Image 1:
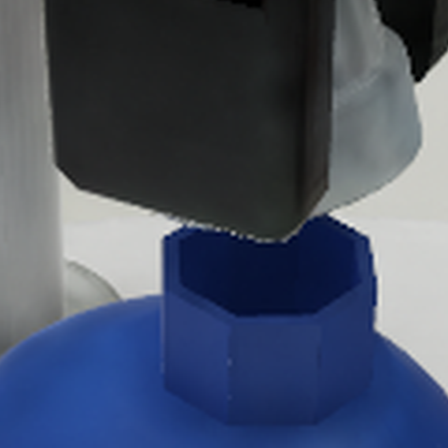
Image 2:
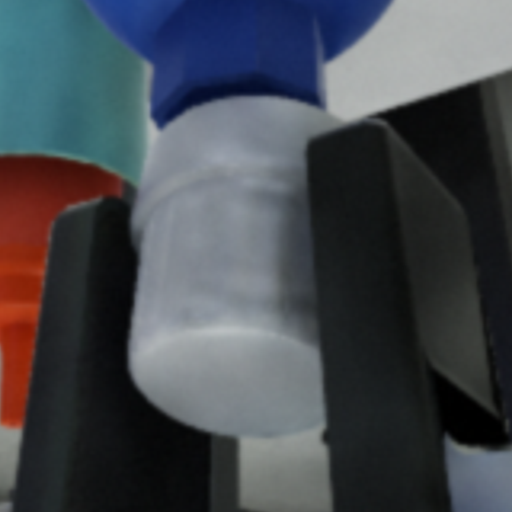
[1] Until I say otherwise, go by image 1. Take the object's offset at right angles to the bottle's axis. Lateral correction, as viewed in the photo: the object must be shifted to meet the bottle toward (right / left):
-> Left
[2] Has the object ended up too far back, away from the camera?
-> Yes
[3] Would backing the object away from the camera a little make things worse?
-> Yes
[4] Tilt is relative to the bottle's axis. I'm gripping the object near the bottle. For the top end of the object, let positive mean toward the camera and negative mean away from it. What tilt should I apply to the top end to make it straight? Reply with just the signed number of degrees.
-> 8.1
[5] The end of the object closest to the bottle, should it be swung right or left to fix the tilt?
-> It should be swung left.
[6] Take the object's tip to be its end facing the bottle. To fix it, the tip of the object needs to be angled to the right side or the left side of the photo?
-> It needs to be angled to the left side.
